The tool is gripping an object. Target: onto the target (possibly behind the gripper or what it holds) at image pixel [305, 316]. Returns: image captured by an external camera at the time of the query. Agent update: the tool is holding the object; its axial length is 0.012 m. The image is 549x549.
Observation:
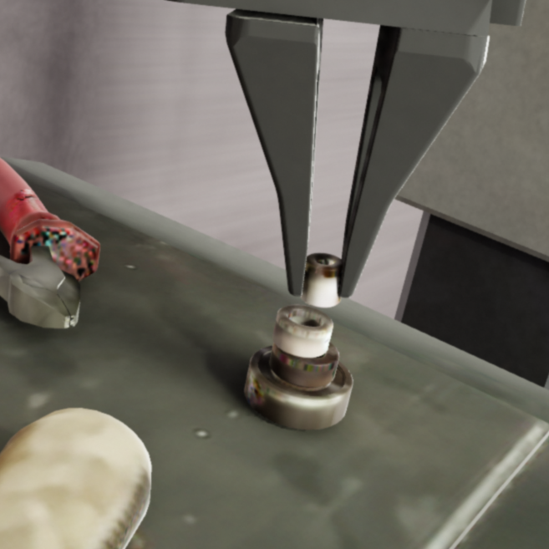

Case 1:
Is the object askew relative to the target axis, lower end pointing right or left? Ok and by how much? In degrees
5 degrees right
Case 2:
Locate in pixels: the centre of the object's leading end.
(319, 299)
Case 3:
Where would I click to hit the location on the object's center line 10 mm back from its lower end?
(324, 266)
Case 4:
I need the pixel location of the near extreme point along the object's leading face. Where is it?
(317, 308)
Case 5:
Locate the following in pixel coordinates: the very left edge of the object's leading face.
(299, 296)
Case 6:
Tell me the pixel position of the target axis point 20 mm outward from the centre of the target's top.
(321, 250)
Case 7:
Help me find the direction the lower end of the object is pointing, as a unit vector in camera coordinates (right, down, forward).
[-0.10, 0.92, 0.37]
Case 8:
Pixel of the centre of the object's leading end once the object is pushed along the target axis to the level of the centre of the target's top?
(314, 320)
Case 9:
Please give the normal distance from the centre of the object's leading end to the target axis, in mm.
2.9
